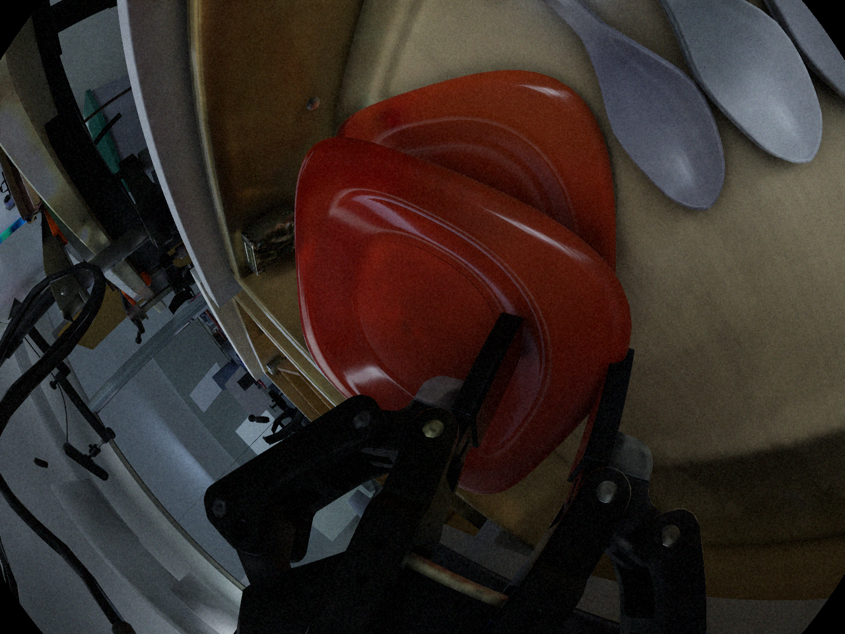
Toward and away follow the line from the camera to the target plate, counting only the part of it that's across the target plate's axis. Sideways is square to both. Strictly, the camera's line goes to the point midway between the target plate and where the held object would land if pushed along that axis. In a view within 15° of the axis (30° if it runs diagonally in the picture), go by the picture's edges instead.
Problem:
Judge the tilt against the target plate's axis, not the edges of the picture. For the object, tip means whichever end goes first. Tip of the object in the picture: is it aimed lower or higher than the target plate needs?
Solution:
lower
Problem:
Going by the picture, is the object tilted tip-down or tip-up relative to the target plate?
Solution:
tip-down
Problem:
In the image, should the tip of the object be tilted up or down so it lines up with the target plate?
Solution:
up
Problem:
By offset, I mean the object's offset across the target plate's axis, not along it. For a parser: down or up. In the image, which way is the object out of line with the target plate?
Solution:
down
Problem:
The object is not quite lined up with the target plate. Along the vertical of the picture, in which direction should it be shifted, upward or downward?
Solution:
Upward
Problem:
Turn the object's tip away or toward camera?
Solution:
toward
